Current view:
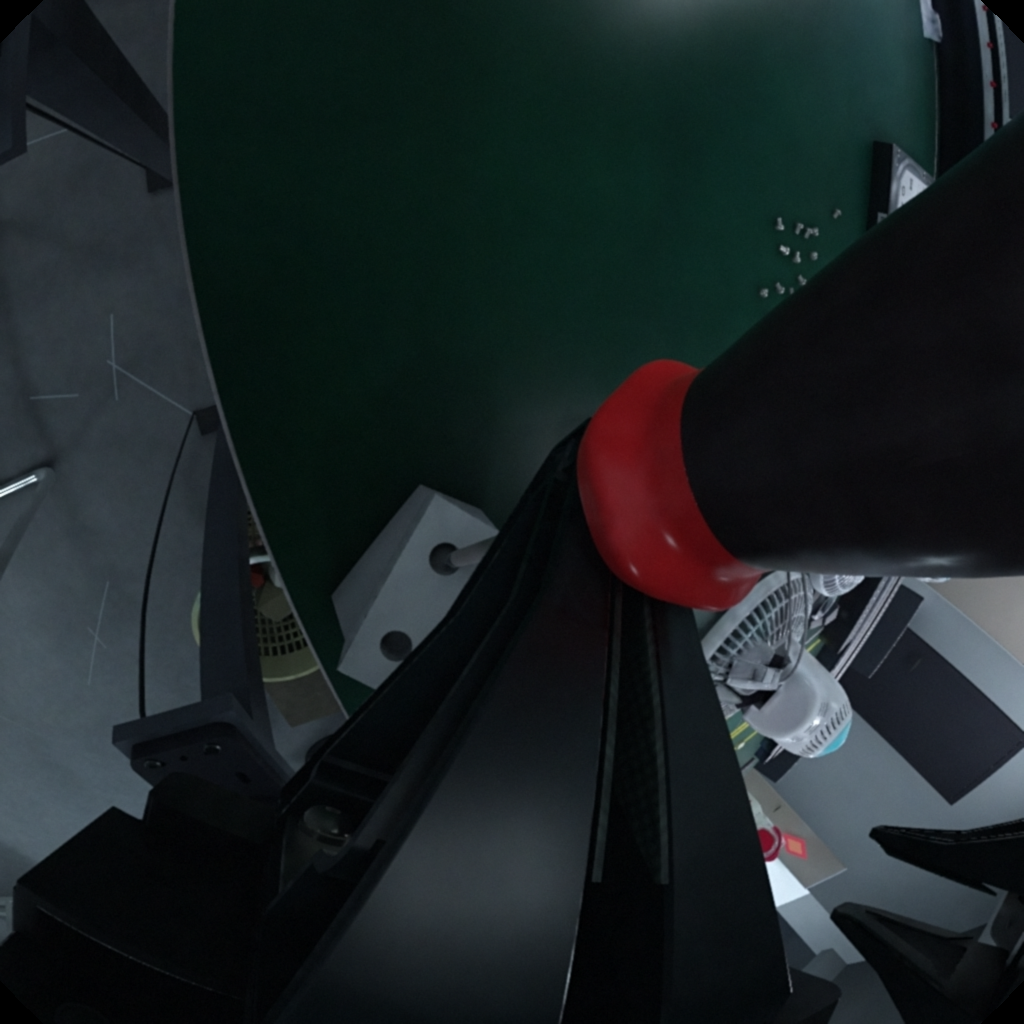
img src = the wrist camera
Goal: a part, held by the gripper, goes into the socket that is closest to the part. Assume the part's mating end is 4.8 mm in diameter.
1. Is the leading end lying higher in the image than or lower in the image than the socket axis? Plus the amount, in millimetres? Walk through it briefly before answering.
Leading end at [447, 561], socket at [445, 559]
Gap along the axis ≈ 2.3 mm
Pushed straight in, it lands at [446, 560]
Its miss has a component of 1.7 px down in the image
Scale that way ≈ 3.08 px/mm
Offset = 1.7 / 3.08 = 0.6 mm
Answer: lower, 0.6 mm

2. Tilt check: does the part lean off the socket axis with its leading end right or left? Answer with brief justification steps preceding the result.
Leading end at [447, 561]
50 mm back along its center line: [501, 543]
If it were straight, that would be at [475, 590]
The difference has a component of 28.0 px right
At about 4.51 px/mm, that's 28.0 / 4.51 = 6.2 mm
Its back end leans asin(6.2 / 50) = 7° that way, so its leading end points left
Answer: left

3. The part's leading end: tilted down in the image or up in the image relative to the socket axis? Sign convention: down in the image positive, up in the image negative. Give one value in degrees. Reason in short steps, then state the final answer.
Leading end at [447, 561]
50 mm back along its center line: [501, 543]
If it were straight, that would be at [475, 590]
The difference has a component of 44.9 px up in the image
At about 4.55 px/mm, that's 44.9 / 4.55 = 9.9 mm
Its back end leans asin(9.9 / 50) = 11° that way, so its leading end points down in the image
Answer: 11

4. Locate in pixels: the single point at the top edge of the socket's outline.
[445, 542]

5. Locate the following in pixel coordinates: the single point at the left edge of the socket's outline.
[428, 559]

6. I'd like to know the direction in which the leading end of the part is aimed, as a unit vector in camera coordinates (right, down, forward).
[-0.37, 0.18, 0.91]

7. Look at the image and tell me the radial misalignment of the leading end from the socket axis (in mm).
0.6 mm
